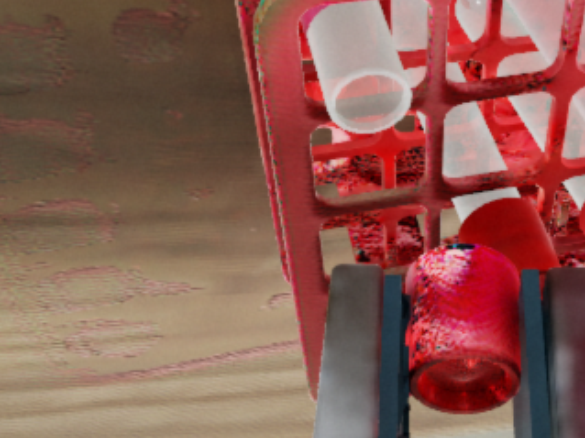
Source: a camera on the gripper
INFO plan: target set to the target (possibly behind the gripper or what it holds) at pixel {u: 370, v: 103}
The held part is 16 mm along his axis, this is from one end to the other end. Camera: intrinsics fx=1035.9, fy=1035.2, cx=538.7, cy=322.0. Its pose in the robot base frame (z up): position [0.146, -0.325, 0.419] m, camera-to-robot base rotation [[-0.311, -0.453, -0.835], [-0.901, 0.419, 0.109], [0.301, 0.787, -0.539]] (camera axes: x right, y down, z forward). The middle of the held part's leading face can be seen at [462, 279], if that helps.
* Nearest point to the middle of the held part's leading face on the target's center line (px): [413, 240]
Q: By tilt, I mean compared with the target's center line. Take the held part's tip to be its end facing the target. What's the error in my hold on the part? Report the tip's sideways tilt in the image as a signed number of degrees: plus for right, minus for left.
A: 14°
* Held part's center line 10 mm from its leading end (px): [463, 342]
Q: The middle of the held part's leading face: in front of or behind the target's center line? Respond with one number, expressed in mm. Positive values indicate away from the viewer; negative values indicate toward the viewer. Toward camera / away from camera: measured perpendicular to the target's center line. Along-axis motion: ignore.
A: +10.5
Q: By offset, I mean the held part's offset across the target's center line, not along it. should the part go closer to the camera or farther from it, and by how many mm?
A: closer to the camera, 10.5 mm
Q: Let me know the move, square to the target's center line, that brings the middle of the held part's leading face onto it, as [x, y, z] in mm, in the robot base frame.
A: [11.2, 1.8, 0.0]
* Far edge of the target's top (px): [380, 132]
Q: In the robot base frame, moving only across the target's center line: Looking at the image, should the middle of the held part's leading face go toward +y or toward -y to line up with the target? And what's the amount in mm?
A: +y, 1.8 mm
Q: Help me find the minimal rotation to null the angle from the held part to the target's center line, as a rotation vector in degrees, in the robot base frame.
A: [12, -7, 0]
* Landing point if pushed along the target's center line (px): [417, 147]
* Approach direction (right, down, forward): [-0.30, -0.79, 0.54]
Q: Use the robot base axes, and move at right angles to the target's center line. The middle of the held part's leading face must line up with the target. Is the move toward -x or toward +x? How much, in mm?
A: +x, 11.2 mm
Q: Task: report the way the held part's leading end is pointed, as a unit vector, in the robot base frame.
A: [-0.12, -0.22, -0.97]
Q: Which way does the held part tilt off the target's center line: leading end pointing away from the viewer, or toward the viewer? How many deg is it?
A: Away, 4 deg
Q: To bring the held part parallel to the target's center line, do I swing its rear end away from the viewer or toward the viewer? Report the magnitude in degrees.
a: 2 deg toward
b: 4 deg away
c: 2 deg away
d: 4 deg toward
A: b
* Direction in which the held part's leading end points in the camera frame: [-0.06, -0.80, 0.60]
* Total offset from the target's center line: 11.3 mm
